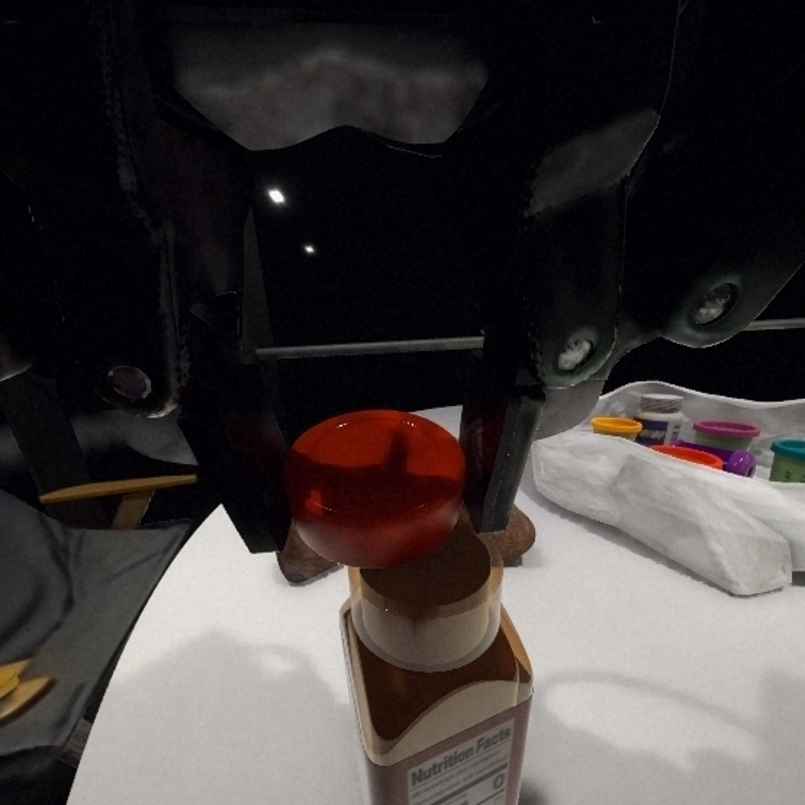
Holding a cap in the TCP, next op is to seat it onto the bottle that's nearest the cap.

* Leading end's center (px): (377, 495)
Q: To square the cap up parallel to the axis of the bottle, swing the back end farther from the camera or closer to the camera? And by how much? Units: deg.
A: 18 degrees farther
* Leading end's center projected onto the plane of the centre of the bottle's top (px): (379, 531)
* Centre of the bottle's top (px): (423, 553)
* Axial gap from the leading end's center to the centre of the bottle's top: 11.6 mm
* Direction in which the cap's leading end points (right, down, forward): [0.00, 0.81, 0.58]
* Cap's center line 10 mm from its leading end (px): (375, 466)
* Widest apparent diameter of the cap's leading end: 166 px
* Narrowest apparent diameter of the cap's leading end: 121 px
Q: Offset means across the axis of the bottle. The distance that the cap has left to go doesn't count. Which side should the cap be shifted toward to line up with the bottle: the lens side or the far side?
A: the lens side
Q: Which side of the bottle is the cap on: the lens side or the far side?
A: the far side
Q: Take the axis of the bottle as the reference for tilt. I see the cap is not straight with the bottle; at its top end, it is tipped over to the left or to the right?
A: It is tipped to the right.
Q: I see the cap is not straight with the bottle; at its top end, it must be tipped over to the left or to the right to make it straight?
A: It must be tipped to the left.
